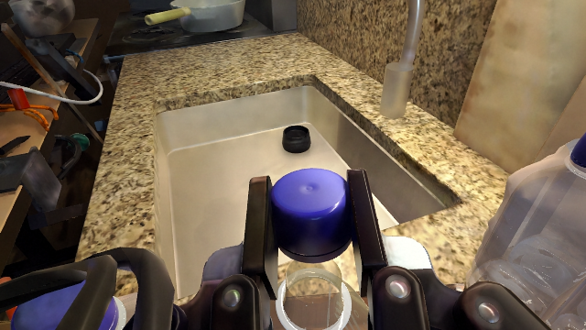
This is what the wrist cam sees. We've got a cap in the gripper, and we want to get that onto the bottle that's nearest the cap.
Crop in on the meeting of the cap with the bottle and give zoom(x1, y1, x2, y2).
zoom(200, 140, 390, 330)
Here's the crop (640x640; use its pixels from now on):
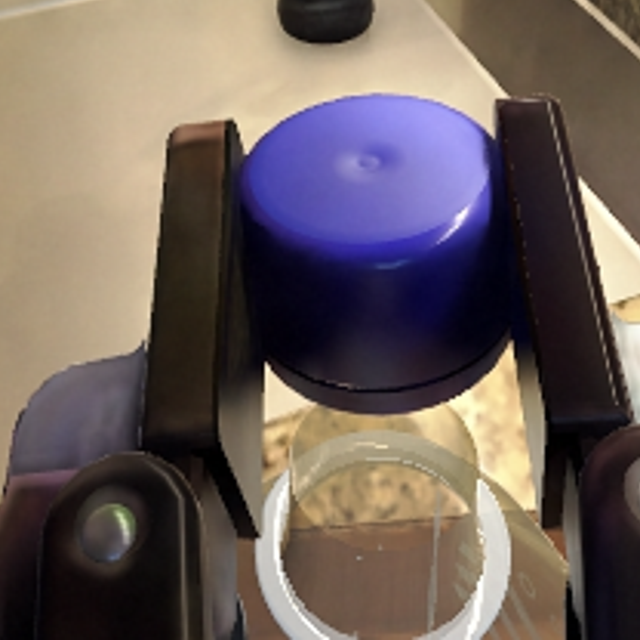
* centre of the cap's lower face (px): (383, 314)
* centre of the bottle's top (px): (382, 458)
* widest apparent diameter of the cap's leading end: 261 px
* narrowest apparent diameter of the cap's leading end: 192 px
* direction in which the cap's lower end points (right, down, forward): [0.10, 0.84, 0.54]
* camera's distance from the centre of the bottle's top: 13.4 cm
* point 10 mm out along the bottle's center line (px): (383, 407)
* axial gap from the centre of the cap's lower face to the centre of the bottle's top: 19.1 mm
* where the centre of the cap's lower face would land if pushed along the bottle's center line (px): (382, 418)
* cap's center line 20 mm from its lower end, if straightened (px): (384, 183)
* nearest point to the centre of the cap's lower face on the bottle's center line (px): (383, 355)
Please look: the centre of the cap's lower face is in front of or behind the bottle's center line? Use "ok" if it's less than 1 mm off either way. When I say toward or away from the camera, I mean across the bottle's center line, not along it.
behind
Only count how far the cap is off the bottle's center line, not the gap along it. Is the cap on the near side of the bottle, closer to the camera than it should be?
No
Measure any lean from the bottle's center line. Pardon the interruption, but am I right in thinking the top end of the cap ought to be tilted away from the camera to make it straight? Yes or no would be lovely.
No
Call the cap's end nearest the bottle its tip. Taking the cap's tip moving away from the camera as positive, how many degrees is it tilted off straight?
-4°
